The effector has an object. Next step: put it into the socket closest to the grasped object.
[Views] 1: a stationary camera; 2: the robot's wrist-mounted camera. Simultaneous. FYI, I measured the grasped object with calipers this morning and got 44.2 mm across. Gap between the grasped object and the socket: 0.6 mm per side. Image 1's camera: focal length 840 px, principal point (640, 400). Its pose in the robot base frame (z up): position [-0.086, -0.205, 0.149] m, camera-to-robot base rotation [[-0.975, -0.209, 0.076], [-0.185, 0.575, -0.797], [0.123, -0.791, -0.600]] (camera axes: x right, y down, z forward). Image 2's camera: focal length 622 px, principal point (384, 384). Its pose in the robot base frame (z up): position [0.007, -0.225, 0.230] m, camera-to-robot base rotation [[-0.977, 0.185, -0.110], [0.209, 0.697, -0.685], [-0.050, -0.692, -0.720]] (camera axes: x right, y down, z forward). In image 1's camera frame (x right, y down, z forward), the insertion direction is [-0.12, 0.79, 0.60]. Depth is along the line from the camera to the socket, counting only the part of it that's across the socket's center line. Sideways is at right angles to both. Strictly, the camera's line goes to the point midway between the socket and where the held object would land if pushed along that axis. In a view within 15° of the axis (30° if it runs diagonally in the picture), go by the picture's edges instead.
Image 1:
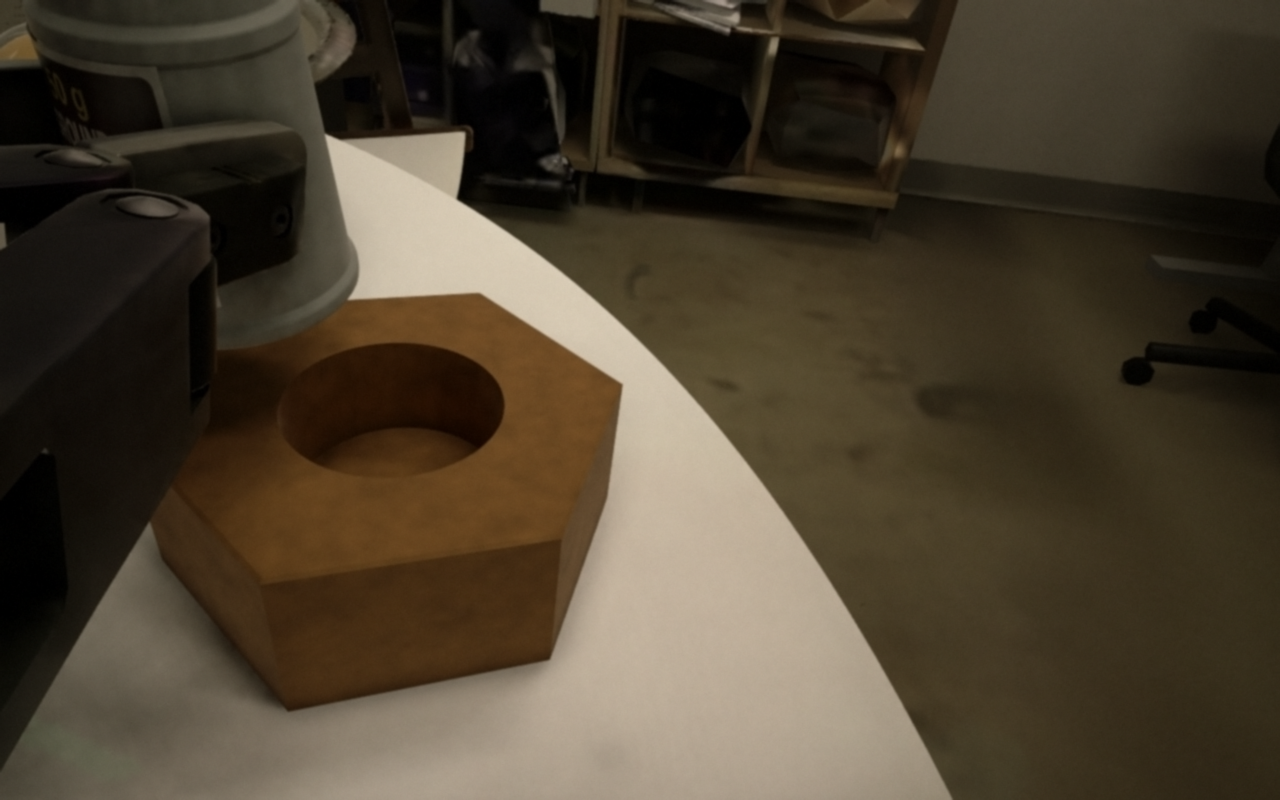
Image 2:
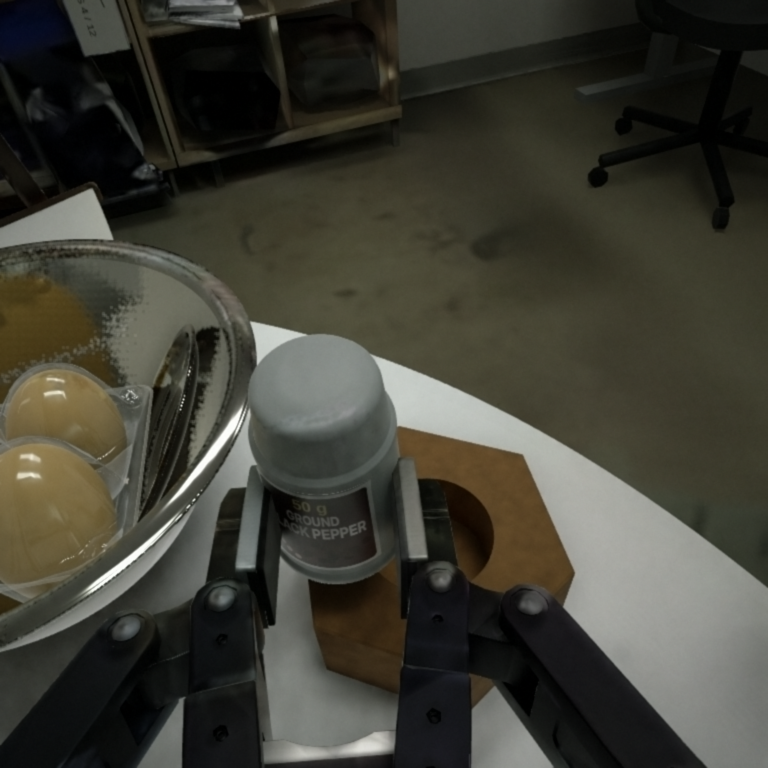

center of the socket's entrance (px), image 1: (394, 403)
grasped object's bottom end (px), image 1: (240, 280)
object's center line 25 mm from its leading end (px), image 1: (210, 160)
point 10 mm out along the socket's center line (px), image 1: (392, 364)
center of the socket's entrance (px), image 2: (428, 531)
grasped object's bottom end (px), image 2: (340, 516)
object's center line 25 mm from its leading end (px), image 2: (333, 476)
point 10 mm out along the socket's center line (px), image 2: (428, 516)
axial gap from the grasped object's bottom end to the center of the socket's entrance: 23.6 mm
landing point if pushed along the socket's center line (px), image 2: (347, 553)
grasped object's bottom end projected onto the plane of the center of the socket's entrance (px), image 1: (258, 378)
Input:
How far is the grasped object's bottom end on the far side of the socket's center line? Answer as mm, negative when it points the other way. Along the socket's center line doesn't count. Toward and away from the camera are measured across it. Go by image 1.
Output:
13.7
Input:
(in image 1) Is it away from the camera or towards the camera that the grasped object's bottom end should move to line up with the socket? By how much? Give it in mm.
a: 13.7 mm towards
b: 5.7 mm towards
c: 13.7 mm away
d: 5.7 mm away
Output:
a
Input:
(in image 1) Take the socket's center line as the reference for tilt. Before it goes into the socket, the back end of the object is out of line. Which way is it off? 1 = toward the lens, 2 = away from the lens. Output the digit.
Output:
1
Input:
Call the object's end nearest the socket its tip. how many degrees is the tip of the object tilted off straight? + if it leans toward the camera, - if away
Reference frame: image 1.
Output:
-4°
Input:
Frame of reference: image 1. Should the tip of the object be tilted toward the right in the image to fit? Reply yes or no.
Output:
no
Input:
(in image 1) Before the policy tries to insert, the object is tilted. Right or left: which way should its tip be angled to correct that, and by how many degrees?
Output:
Left, 2 degrees
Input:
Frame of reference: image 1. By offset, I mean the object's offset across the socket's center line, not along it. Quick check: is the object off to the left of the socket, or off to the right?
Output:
It's off to the left.
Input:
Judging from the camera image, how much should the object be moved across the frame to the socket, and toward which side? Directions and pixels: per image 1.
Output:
25.9 mm toward the right
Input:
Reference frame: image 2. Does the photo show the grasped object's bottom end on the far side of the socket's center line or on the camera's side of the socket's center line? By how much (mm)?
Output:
5.6 mm to the camera's side
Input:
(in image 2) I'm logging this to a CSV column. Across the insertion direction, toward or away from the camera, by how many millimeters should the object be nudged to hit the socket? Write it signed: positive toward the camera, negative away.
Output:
-5.6
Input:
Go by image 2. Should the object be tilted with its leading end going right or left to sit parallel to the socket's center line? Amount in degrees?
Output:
1° right
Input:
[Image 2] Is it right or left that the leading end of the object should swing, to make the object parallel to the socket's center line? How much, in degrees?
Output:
1° right
